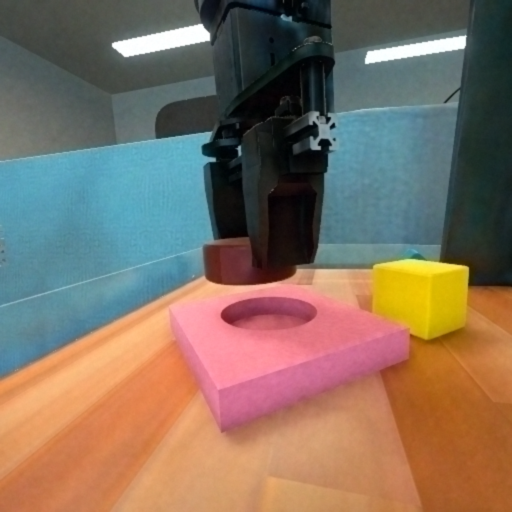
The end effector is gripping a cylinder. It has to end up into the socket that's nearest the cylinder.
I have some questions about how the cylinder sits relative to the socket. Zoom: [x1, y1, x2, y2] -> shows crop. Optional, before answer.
[130, 190, 340, 400]
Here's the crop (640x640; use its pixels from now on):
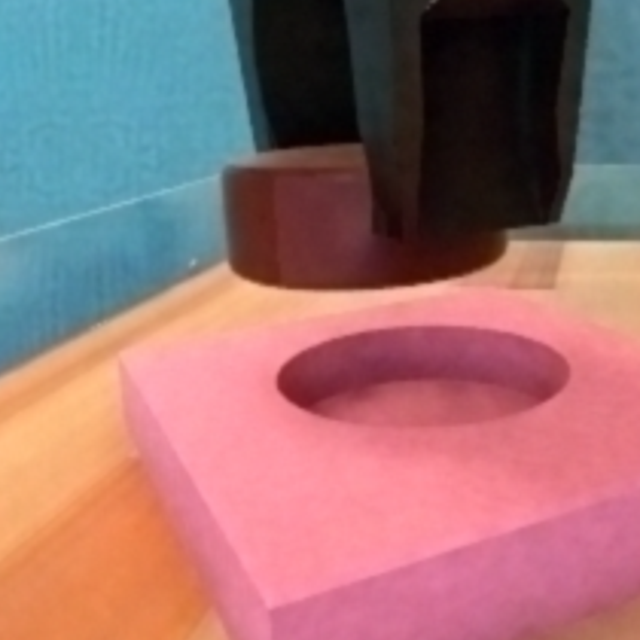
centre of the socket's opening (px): (422, 368)
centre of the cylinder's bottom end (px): (368, 260)
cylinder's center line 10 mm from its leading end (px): (364, 195)
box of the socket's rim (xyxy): [276, 325, 570, 428]
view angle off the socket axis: 70 degrees
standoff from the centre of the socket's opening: 16.3 mm
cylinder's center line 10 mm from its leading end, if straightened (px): (365, 195)
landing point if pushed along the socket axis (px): (373, 363)
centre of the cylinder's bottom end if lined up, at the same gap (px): (417, 262)

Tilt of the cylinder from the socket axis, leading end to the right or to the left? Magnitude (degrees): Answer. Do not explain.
1 degree right

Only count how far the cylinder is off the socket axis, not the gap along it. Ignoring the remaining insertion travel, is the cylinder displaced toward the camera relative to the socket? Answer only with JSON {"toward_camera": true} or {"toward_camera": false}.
{"toward_camera": false}

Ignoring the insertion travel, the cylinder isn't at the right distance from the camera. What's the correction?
Bring it closer to the camera.
